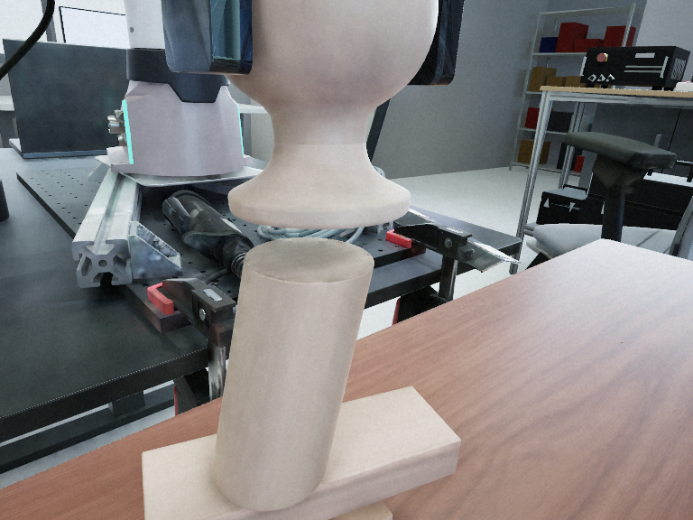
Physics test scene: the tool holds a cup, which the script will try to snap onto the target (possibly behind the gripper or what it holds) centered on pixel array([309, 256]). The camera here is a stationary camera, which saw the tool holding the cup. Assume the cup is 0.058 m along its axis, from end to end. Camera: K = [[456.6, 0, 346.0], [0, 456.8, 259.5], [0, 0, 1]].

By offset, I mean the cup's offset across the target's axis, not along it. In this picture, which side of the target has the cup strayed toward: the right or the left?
It has strayed toward the right.
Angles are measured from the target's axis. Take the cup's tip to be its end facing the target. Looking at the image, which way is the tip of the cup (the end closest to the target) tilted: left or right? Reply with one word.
right
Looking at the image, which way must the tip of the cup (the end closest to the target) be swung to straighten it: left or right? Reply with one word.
left
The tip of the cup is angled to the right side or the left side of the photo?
It is angled to the right side.
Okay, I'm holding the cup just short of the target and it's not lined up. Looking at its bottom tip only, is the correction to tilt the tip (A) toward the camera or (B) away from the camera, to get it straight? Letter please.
B
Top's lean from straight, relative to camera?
3° away from the camera.
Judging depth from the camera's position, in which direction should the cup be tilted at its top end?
Toward the camera's position
